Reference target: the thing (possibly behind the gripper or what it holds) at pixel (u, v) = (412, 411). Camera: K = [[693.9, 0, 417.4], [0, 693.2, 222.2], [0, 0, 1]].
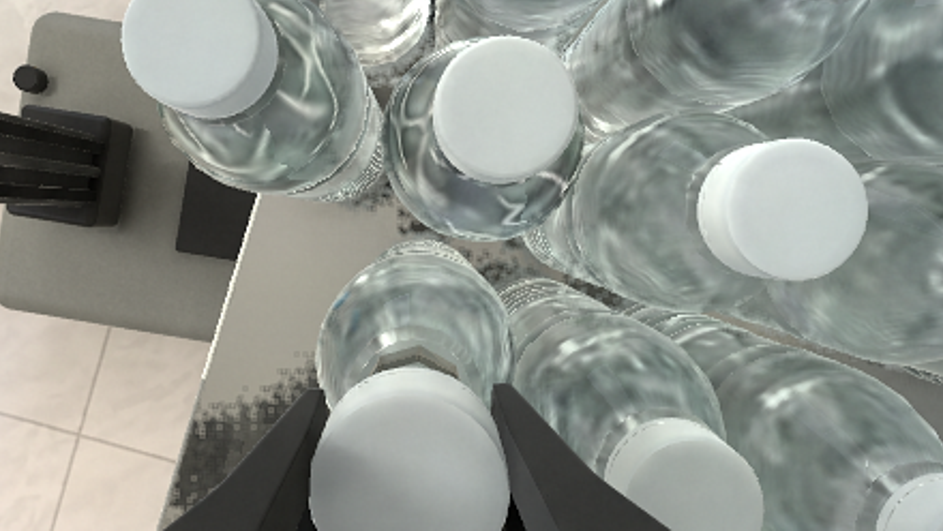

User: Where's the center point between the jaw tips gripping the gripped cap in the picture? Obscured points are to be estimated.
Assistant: (409, 414)

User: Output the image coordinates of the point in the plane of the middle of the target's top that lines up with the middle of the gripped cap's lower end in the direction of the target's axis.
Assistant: (414, 404)

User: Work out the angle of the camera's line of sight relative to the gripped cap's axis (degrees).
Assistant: 20.7°

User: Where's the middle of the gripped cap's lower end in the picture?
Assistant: (410, 455)

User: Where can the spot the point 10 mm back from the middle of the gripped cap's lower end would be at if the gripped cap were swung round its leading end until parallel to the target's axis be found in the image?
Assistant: (409, 479)

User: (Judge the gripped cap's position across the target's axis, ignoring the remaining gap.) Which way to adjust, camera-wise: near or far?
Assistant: Far.

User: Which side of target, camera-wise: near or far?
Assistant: Near.

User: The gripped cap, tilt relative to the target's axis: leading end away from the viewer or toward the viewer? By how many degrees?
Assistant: toward, 1.6°

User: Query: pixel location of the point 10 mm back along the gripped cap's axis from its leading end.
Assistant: (409, 481)
